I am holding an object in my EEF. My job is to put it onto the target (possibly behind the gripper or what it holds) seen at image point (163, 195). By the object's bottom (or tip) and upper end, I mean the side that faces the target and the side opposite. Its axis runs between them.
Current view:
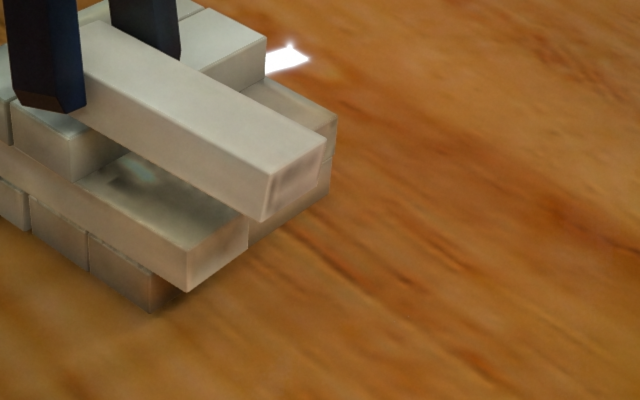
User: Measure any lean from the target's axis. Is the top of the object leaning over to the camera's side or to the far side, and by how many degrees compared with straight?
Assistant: To the far side, 3 degrees.
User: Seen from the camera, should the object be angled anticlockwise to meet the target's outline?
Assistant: No
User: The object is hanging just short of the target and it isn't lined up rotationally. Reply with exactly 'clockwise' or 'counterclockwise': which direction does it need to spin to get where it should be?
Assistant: clockwise
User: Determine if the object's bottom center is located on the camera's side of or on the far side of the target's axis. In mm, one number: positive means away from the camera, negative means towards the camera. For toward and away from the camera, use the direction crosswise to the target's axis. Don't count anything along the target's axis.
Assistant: +1
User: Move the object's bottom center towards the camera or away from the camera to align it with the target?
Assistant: towards
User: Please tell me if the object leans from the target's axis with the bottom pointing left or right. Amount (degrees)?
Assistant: 7 degrees left
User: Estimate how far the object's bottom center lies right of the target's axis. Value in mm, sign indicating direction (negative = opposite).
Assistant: +2
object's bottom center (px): (171, 140)
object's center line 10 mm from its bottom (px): (175, 106)
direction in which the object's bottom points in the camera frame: [-0.18, 0.81, 0.55]
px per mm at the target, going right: 3.9
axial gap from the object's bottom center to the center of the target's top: 17 mm
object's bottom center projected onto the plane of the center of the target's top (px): (171, 193)
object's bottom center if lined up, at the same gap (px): (162, 141)
